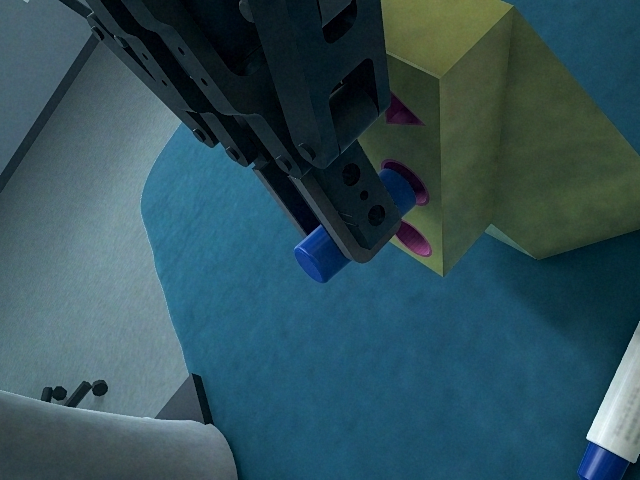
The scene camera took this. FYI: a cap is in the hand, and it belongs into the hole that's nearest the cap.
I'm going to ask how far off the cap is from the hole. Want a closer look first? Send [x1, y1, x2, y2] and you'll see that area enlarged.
[250, 100, 460, 310]
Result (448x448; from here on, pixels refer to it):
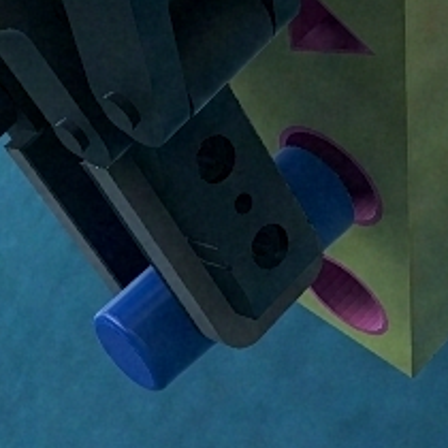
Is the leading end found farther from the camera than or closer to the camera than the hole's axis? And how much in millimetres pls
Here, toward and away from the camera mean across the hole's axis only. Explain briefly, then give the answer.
Leading end at (315, 188), hole at (330, 176)
Gap along the axis ≈ 3.3 mm
Pushed straight in, it lands at (328, 174)
Its miss has a component of 0.5 px closer to the camera
Scale that way ≈ 2.71 px/mm
Offset = 0.5 / 2.71 = 0.2 mm
=> Closer, 0.2 mm
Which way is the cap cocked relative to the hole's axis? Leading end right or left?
Right
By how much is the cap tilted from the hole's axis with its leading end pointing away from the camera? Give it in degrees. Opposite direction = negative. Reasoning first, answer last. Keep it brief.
Leading end at (315, 188)
30 mm back along its center line: (184, 303)
If it were straight, that would be at (192, 316)
The difference has a component of 2.8 px closer to the camera
At about 1.94 px/mm, that's 2.8 / 1.94 = 1.4 mm
Its tail end leans asin(1.4 / 30) = 3° that way, so its leading end points farther from the camera
=> +3
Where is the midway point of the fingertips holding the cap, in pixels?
(205, 256)
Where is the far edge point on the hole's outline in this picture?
(313, 194)
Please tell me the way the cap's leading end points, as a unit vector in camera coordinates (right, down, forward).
[0.71, -0.62, 0.33]
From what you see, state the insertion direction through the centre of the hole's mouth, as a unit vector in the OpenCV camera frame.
[0.67, -0.68, 0.29]
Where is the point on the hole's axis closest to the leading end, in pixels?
(317, 190)
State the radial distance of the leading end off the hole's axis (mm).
0.4 mm
